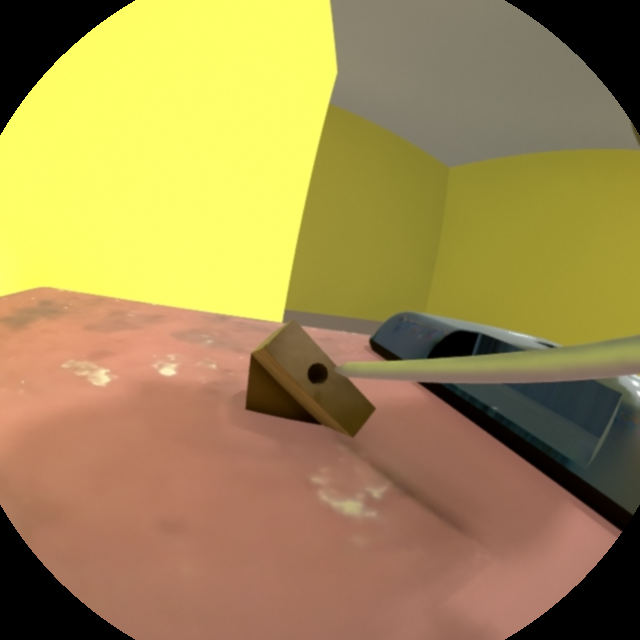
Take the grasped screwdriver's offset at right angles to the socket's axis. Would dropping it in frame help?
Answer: Yes

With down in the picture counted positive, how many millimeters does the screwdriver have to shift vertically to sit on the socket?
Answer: 1.3 mm

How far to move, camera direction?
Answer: 2.7 mm toward the camera.

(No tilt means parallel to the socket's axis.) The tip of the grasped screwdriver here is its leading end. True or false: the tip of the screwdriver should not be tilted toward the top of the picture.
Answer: True
